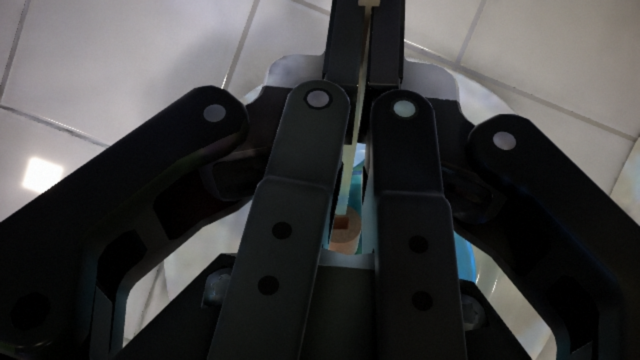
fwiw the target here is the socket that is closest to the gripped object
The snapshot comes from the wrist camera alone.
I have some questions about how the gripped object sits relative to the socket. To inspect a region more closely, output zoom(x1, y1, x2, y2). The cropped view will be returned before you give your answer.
zoom(310, 150, 410, 250)
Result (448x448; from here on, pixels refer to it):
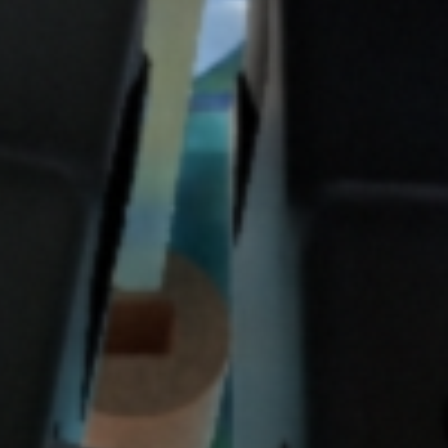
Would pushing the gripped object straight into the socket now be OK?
No. Tilt the gripped object's tail end 9° away from the camera, pivoting on its leading end. Twist it 3° counterclockwise, as seen from its tail end. Move the gripped object 0.19 cm towards the camera. Then push it straight in.
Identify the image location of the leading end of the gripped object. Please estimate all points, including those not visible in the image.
(138, 284)
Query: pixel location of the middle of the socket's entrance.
(131, 328)
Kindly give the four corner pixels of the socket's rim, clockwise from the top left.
(85, 301), (176, 301), (178, 355), (87, 355)
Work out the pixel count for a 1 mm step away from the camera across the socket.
8.5
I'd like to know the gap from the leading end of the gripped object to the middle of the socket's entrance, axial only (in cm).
0.61
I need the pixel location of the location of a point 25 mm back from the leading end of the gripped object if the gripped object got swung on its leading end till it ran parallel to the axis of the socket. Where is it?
(153, 159)
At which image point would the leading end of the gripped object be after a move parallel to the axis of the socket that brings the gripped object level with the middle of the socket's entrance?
(134, 312)
